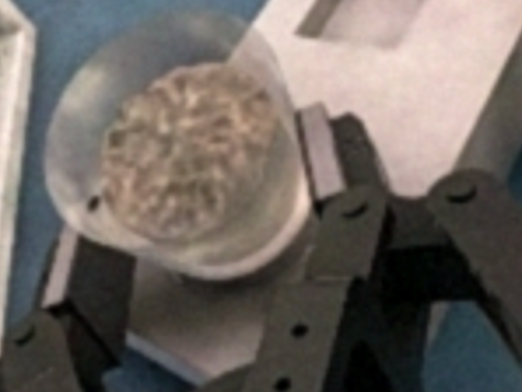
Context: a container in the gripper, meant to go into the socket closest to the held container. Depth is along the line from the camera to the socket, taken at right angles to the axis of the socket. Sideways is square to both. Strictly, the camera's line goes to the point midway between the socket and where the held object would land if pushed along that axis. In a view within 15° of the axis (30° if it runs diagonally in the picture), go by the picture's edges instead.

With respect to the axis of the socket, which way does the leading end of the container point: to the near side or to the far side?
Far side
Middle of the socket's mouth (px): (240, 205)
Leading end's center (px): (228, 191)
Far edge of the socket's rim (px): (199, 154)
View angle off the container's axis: 34°
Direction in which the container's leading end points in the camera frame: [0.43, 0.52, 0.74]
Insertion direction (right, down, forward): [0.46, 0.64, 0.62]
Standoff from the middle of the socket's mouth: 7 mm
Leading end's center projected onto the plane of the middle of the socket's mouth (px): (240, 206)
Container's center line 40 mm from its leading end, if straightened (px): (153, 96)
